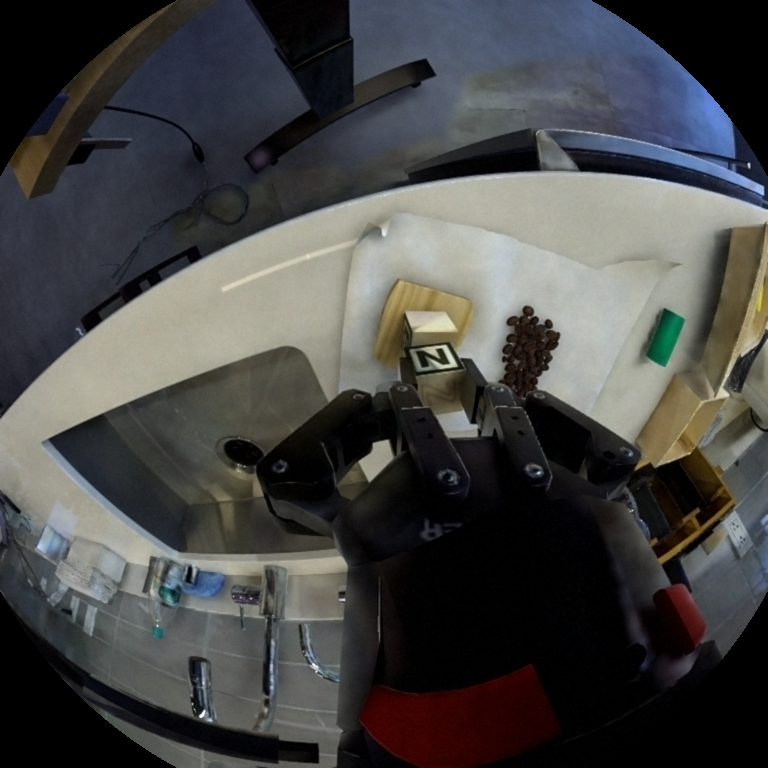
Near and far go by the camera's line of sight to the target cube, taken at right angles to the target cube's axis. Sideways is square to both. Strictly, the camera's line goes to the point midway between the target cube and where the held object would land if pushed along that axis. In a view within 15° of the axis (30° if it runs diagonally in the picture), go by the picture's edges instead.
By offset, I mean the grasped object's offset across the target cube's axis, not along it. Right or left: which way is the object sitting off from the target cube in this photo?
left

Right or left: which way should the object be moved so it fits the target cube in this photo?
right

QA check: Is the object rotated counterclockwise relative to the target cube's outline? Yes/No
Yes

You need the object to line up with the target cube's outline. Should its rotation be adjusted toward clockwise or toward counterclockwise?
It should be adjusted toward clockwise.

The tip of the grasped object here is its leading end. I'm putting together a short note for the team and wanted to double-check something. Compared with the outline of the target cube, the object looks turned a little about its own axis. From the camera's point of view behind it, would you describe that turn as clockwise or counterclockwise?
Counterclockwise

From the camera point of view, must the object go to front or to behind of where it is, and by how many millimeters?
To front, 4 mm

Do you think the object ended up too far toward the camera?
No
